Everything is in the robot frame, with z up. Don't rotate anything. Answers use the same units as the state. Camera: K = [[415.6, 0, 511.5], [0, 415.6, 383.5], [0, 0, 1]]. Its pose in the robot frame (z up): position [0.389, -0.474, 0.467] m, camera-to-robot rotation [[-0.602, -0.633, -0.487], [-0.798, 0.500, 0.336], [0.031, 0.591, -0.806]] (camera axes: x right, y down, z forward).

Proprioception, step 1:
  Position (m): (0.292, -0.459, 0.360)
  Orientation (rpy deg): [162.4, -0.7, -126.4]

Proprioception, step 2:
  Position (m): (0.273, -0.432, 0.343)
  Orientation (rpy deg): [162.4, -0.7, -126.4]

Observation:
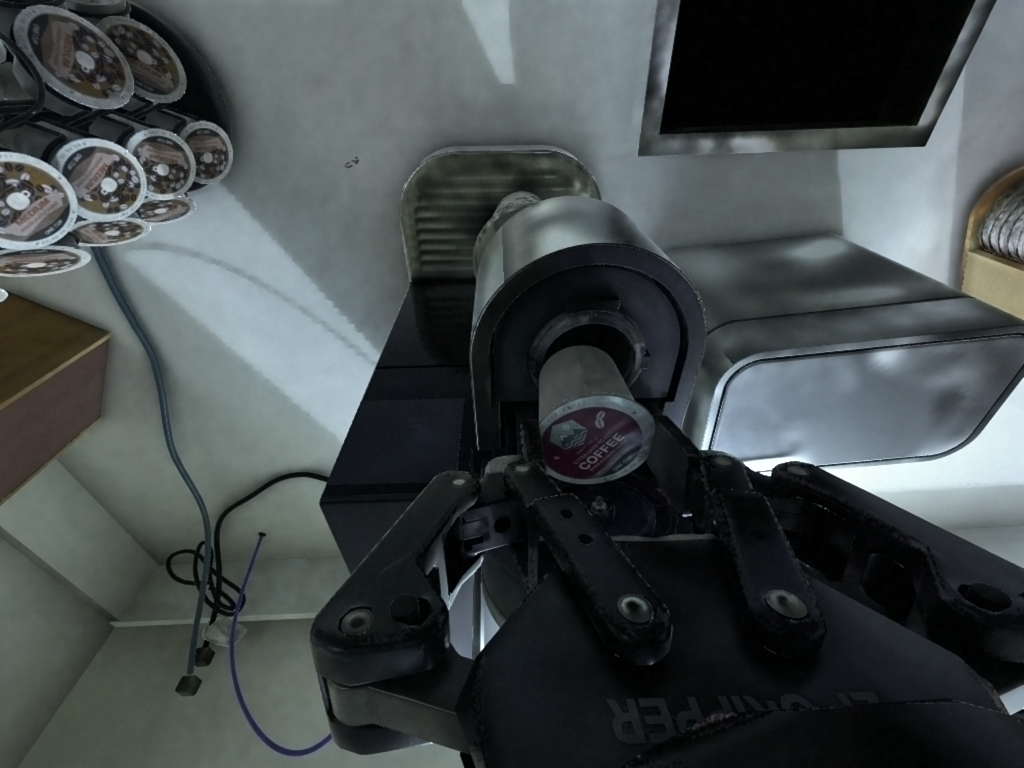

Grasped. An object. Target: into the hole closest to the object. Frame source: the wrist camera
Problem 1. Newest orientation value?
[162.4, -0.7, -126.4]

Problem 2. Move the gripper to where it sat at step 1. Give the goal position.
(0.292, -0.459, 0.360)

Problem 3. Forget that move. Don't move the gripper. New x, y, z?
(0.273, -0.432, 0.343)
